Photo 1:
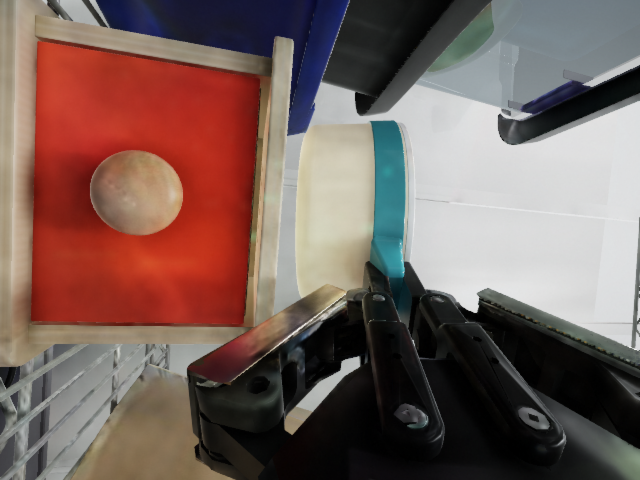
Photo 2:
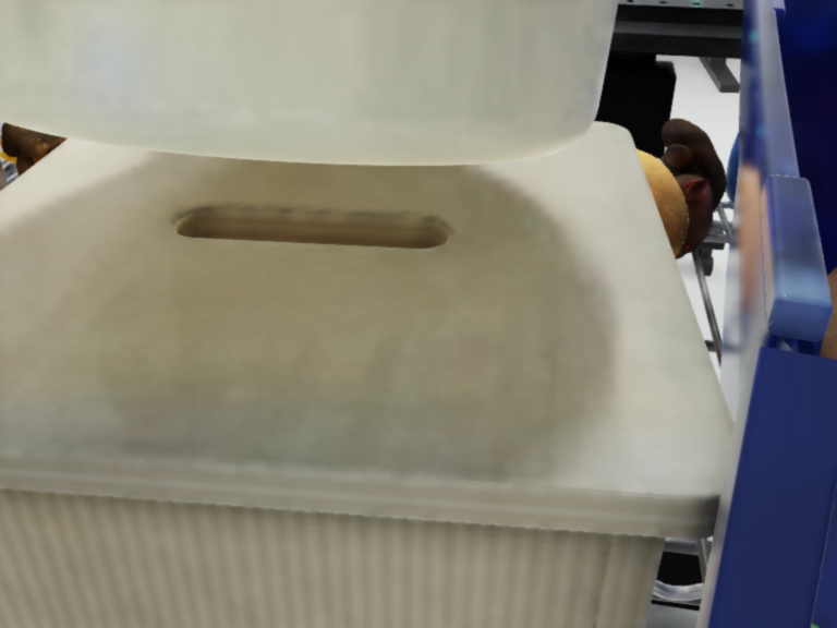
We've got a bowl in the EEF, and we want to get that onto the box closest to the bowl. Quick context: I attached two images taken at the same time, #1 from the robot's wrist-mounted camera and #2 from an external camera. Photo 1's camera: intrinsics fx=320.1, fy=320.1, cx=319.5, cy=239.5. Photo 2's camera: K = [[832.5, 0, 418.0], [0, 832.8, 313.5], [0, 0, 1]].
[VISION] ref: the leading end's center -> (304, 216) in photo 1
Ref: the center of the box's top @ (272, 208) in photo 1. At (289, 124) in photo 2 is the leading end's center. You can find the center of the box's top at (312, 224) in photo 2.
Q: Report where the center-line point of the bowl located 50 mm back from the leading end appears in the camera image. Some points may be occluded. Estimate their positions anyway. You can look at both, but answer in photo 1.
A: (376, 218)

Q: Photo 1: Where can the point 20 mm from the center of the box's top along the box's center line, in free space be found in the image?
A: (301, 211)

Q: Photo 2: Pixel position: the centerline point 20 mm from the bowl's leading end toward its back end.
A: (292, 19)

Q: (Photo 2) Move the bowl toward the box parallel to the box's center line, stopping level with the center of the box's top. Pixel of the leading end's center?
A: (297, 222)

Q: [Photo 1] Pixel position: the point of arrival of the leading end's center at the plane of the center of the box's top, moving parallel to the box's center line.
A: (272, 213)

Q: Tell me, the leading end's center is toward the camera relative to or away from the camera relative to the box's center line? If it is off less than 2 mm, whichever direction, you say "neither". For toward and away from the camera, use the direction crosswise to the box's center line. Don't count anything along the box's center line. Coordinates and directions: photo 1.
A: neither

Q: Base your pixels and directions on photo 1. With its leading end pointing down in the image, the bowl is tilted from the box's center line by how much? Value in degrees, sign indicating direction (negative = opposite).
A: +3.1

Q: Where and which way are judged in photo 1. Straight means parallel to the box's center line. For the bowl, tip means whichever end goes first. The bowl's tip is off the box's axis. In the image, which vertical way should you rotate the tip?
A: Up

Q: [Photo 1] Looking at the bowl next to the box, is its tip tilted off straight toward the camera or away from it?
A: Its tip is tilted off away from the camera.

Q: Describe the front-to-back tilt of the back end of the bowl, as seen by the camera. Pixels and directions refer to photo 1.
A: Leaning toward the camera
